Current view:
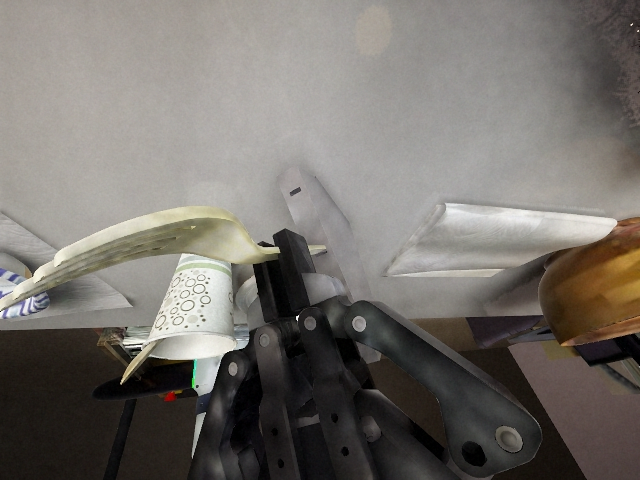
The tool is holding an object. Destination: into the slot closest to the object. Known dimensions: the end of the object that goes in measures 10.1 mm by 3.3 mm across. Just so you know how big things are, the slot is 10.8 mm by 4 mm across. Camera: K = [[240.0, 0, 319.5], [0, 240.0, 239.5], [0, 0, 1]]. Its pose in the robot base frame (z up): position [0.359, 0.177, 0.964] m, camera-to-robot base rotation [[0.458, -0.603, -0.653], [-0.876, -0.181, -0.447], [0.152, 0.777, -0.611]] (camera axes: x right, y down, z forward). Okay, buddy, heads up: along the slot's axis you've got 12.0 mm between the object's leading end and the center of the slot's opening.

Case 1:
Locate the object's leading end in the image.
[320, 249]
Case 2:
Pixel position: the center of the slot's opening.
[320, 252]
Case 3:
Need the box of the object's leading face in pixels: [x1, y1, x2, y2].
[314, 244, 326, 254]
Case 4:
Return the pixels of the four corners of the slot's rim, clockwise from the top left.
[314, 253], [325, 247], [327, 252], [316, 257]
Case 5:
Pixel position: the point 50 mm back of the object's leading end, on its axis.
[292, 252]
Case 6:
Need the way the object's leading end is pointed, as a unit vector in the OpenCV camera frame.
[0.31, 0.01, 0.95]
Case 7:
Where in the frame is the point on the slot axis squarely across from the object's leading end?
[315, 253]
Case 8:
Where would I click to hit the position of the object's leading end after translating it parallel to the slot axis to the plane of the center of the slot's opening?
[325, 248]
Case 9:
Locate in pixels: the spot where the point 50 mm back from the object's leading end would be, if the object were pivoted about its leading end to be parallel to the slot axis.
[290, 253]
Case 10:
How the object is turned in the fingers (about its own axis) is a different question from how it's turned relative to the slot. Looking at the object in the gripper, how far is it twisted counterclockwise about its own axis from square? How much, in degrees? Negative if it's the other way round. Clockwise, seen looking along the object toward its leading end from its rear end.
+2
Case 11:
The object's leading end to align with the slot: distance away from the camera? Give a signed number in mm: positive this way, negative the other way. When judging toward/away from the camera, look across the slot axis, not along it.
+4.1
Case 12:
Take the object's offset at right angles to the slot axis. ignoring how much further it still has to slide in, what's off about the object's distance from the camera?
it's too close
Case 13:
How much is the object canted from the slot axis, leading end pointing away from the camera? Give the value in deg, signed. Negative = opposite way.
+1
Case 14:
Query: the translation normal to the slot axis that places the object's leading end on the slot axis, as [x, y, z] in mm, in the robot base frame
[-4.3, 1.9, 1.2]
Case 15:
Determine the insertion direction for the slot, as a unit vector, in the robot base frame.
[-0.46, -0.71, -0.53]
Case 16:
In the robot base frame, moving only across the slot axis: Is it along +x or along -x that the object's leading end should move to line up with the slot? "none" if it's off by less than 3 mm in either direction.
-x
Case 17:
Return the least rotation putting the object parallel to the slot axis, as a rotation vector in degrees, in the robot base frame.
[0, -1, 1]
